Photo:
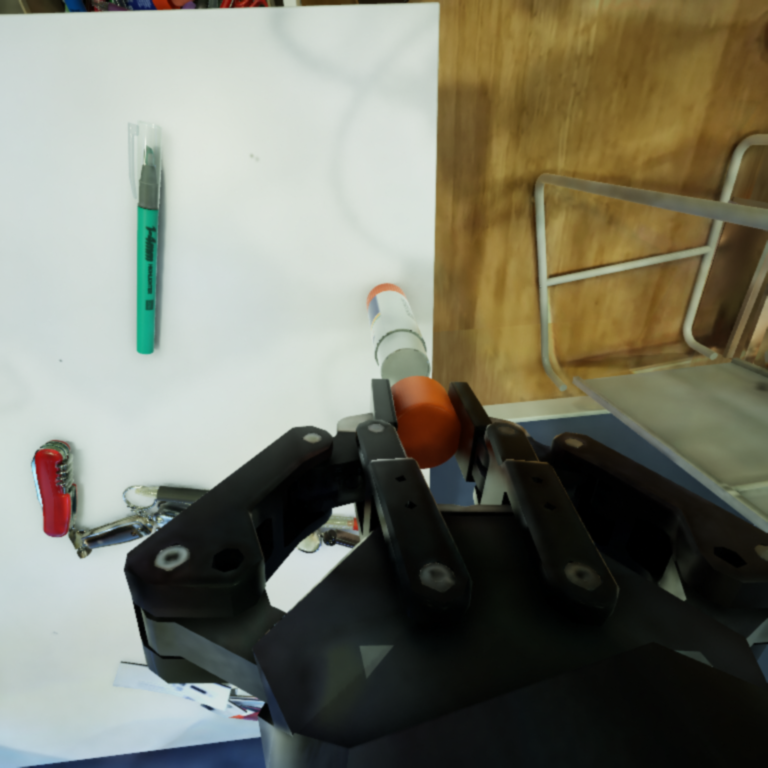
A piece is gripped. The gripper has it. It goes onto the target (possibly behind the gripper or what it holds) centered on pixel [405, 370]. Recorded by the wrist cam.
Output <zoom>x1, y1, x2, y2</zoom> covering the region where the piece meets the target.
<zoom>340, 320, 520, 500</zoom>
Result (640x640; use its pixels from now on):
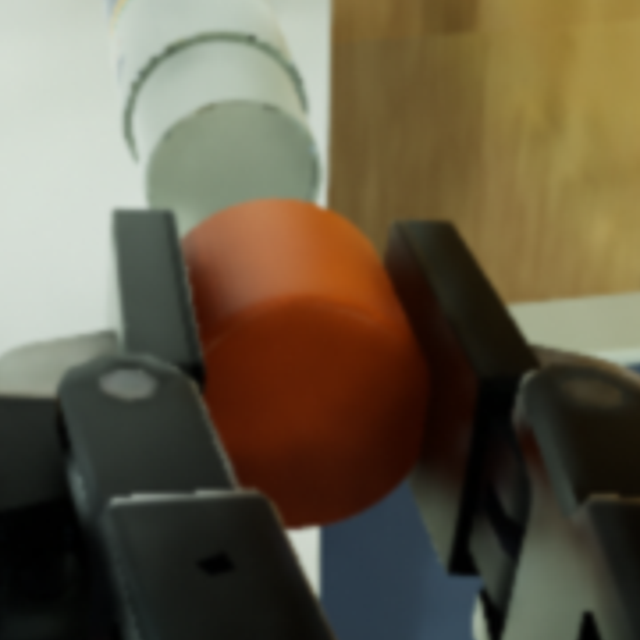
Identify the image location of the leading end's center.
(269, 308)
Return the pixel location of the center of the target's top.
(233, 181)
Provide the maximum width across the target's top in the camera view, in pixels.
180 px
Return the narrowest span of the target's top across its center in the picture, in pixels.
153 px
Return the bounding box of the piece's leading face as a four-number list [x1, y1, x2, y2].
[151, 198, 388, 411]
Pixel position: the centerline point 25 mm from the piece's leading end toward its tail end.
(302, 419)
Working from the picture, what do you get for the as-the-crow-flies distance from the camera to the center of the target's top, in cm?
20.2 cm
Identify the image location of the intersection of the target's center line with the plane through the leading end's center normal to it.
(270, 311)
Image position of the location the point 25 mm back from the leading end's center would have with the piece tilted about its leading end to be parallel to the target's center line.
(308, 443)
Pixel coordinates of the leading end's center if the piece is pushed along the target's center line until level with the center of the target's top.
(232, 177)
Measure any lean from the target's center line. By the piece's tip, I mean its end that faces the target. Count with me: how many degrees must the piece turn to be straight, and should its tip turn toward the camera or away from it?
7 degrees, toward the camera.
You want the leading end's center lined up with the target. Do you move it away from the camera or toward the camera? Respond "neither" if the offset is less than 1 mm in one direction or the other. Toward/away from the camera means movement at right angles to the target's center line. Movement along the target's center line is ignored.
neither
